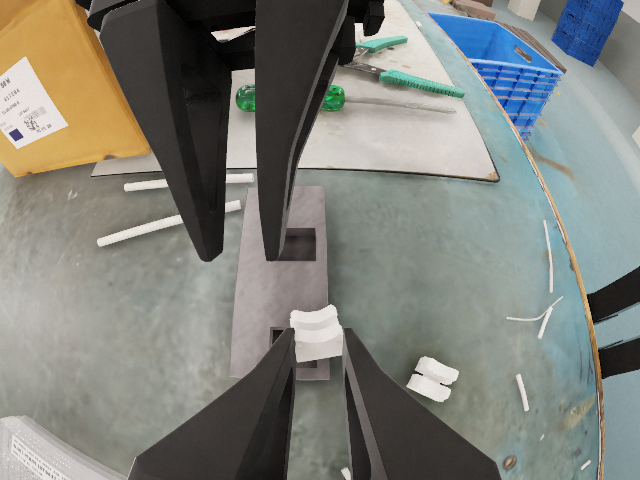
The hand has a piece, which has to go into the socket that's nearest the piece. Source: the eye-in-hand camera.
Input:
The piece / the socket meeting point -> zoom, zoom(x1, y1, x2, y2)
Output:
zoom(230, 260, 390, 420)
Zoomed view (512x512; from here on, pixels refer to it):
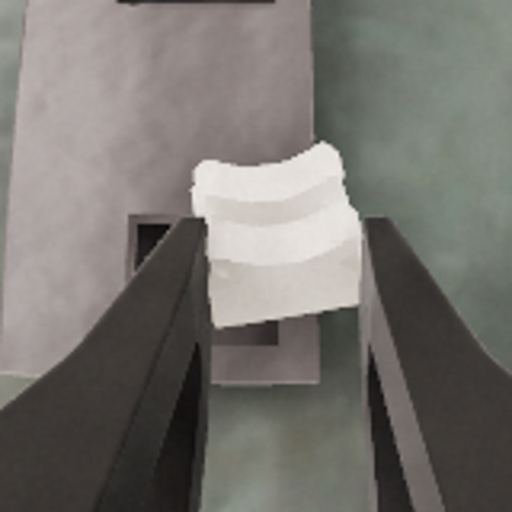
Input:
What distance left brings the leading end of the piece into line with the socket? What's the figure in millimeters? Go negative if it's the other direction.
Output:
10.7
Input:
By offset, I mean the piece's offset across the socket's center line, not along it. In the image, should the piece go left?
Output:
Yes
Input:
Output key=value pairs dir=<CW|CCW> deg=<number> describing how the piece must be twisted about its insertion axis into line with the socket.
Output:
dir=CW deg=10
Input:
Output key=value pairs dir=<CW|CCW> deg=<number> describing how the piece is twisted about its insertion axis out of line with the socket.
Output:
dir=CCW deg=10
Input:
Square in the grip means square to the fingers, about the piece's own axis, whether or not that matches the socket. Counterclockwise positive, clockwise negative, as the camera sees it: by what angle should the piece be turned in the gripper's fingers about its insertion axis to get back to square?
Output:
-11°
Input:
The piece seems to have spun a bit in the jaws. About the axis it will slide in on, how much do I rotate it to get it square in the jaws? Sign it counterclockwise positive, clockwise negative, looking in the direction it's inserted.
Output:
-11°
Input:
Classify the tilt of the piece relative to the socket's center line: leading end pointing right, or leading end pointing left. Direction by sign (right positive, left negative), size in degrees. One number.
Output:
1
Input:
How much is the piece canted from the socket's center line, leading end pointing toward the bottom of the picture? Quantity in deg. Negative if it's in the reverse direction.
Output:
27
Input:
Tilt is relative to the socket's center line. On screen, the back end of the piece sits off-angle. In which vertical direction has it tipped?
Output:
Up
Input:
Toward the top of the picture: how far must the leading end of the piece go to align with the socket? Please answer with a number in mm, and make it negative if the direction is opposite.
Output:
-1.2
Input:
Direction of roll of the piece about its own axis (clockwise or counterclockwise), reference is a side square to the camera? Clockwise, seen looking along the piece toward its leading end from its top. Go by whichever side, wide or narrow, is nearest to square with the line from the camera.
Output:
counterclockwise
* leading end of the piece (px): (278,264)
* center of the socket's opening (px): (200,278)
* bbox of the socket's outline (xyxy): [123, 212, 278, 345]
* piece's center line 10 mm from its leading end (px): (276,217)
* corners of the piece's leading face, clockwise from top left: (196,224), (336,203), (366,304), (213,330)
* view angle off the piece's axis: 35°
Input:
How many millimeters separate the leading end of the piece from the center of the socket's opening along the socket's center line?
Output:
Can't tell exactly when looking along the axis: probably 2 to 17 mm. A look from the side would settle it.
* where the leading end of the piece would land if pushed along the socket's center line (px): (278,271)
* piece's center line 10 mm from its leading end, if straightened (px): (277,253)
